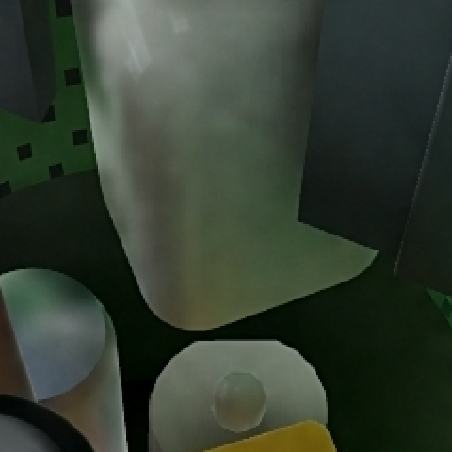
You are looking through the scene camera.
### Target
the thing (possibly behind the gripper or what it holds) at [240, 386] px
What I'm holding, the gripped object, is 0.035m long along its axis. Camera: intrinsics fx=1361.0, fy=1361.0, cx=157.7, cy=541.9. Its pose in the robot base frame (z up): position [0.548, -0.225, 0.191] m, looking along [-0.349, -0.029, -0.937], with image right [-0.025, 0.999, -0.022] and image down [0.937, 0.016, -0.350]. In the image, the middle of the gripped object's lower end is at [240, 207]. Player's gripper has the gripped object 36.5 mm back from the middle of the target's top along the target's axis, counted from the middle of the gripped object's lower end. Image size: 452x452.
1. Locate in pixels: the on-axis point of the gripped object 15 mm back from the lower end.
[240, 105]
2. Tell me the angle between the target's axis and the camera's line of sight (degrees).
27
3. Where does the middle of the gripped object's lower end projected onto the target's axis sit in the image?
[254, 195]
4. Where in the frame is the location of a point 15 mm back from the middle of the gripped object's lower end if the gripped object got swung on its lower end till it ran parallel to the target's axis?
[246, 94]
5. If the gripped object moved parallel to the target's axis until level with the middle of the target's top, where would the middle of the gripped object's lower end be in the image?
[228, 395]
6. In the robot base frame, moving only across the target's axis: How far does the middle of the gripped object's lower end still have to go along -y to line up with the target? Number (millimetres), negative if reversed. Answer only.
-1.3
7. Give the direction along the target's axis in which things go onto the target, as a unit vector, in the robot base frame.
[0.00, 0.00, -1.00]
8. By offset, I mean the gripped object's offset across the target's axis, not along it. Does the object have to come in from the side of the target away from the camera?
No
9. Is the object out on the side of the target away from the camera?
No
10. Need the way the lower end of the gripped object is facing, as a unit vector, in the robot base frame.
[-0.07, 0.03, -1.00]
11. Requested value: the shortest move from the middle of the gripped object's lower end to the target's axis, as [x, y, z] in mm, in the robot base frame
[-1.2, 1.3, 0.0]
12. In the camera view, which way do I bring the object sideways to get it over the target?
To the right
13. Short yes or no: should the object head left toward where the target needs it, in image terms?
No
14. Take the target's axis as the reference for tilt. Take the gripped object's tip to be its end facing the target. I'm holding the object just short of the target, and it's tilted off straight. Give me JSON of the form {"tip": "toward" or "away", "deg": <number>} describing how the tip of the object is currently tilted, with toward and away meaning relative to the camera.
{"tip": "away", "deg": 4}
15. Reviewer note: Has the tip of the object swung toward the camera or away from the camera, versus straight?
The tip has swung 4° away from the camera.
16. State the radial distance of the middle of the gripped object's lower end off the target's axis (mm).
1.8
